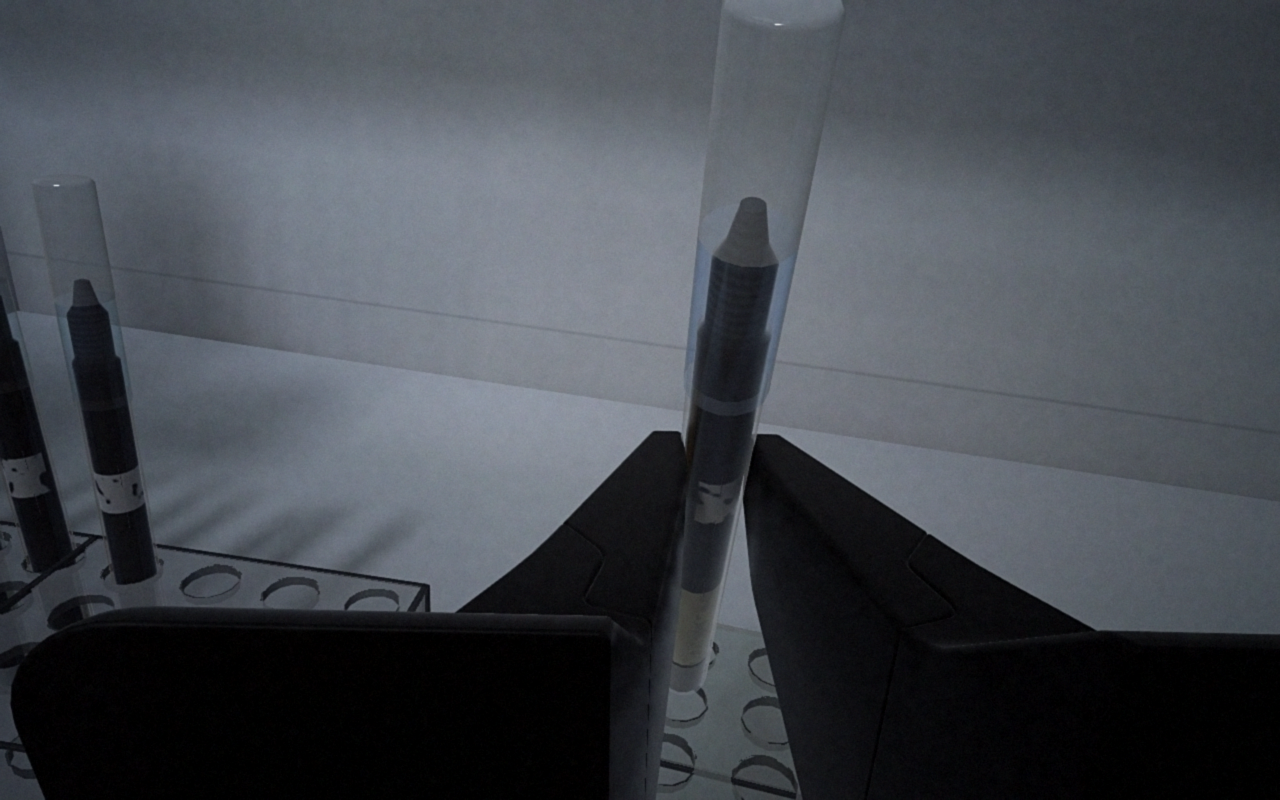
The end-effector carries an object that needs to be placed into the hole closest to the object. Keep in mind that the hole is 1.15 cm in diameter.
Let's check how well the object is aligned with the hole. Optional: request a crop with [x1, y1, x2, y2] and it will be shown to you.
[550, 430, 880, 760]
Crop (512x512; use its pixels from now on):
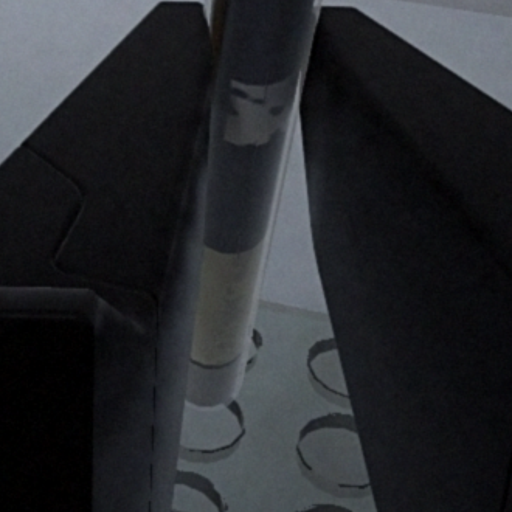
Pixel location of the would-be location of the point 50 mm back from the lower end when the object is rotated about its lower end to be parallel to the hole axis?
[247, 32]
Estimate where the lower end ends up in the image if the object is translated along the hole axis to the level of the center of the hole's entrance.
[201, 406]
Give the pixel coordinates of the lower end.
[205, 375]
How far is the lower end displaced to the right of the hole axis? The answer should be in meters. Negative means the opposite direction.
0.0002
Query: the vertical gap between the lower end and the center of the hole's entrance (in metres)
0.0053 m
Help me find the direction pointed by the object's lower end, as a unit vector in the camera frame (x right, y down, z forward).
[-0.02, 0.66, 0.75]
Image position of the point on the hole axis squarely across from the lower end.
[202, 384]
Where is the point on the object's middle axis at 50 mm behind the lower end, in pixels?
[236, 172]
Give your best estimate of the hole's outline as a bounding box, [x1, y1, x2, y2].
[154, 383, 243, 450]
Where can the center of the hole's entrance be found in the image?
[198, 416]
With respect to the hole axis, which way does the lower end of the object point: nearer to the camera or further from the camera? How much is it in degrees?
further, 25.2°
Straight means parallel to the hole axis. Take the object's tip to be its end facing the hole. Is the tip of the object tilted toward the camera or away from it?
away
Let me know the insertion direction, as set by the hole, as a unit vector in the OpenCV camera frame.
[-0.07, 0.91, 0.40]
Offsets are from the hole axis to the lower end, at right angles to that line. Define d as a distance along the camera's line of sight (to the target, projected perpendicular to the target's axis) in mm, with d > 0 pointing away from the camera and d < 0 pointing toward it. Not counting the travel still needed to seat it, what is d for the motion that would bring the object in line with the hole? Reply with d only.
-1.7
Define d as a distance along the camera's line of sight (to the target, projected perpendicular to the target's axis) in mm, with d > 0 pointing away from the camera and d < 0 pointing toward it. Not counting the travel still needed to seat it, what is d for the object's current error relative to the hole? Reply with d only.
1.7
